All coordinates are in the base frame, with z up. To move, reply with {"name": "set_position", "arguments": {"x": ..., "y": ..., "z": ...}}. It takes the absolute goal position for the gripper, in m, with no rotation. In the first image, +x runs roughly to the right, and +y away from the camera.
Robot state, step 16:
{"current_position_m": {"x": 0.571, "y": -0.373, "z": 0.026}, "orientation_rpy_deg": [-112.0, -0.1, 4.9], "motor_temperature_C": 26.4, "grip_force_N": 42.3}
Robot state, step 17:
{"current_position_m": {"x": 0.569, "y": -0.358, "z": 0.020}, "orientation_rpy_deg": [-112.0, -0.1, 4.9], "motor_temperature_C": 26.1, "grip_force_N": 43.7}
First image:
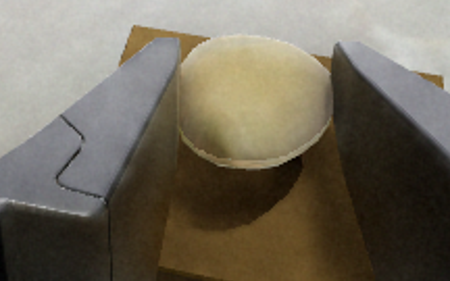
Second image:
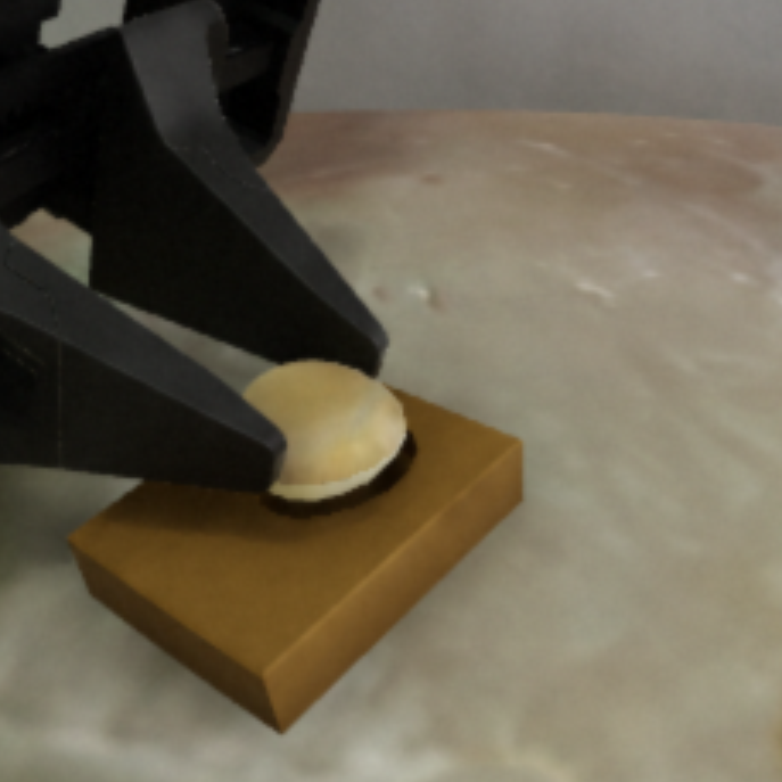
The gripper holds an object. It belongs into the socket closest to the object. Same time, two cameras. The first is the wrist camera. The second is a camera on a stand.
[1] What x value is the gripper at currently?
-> 0.569
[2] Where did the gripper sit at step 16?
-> {"x": 0.571, "y": -0.373, "z": 0.026}
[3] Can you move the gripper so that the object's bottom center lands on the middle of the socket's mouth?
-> {"name": "set_position", "arguments": {"x": 0.564, "y": -0.361, "z": 0.014}}
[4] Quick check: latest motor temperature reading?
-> 26.1 C
